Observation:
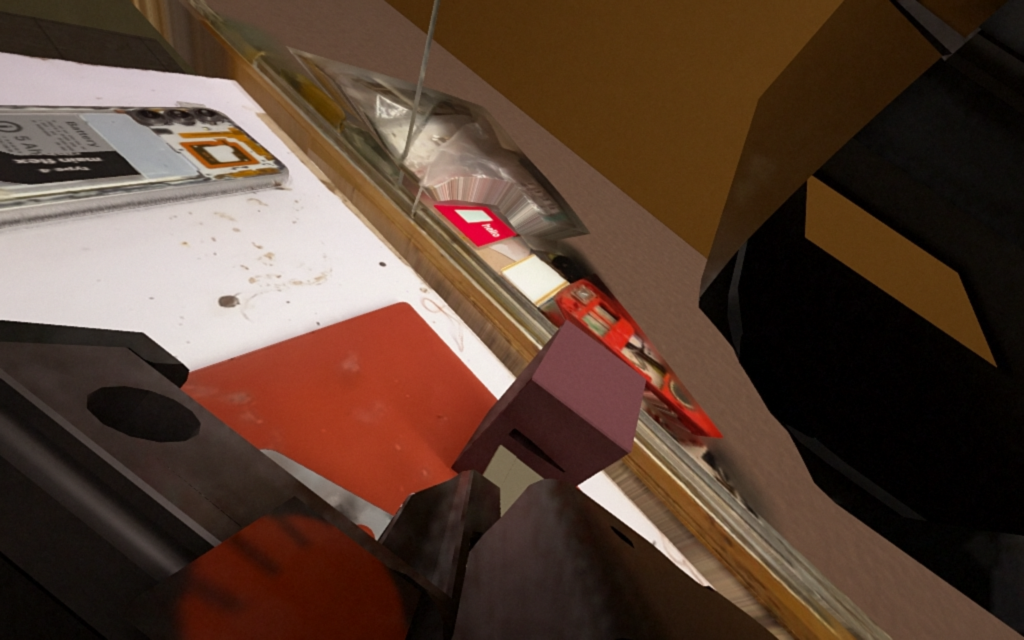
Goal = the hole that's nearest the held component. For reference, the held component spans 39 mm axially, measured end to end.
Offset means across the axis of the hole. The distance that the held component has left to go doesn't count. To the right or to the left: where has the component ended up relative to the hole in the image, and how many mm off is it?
To the left, 2.2 mm

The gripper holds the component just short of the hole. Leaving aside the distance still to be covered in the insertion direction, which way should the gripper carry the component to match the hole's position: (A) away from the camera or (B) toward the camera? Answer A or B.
A

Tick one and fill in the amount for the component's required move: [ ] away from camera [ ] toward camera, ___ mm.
Away from camera, 6.9 mm
